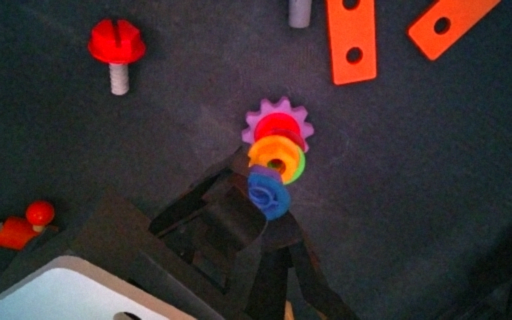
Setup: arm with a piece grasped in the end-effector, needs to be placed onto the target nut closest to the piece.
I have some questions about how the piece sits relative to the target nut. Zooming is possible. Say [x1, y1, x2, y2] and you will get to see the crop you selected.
[160, 100, 310, 250]
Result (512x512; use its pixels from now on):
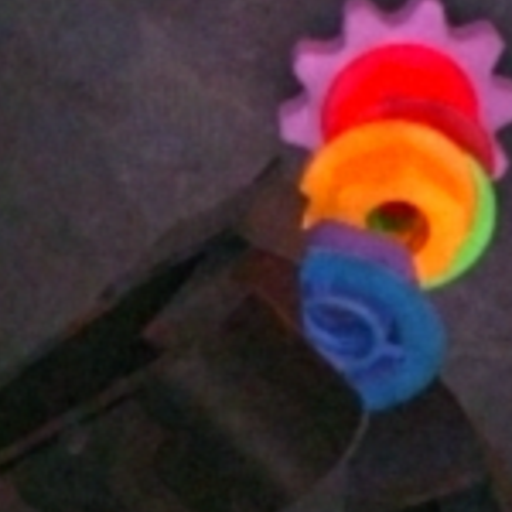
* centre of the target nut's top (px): (394, 232)
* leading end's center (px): (346, 282)
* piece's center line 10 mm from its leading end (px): (335, 325)
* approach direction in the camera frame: [-0.07, -0.46, 0.88]
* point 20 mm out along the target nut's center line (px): (408, 289)
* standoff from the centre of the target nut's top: 28.7 mm
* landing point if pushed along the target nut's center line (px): (333, 200)
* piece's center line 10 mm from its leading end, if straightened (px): (351, 315)
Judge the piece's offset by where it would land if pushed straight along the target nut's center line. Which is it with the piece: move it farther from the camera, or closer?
Move it farther from the camera, 9.1 mm.
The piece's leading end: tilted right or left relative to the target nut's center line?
right
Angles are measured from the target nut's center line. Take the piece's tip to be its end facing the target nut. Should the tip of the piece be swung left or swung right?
It should be swung left.
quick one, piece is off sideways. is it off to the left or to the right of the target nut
to the left
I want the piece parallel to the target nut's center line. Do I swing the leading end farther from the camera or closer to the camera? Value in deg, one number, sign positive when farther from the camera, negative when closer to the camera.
9.0
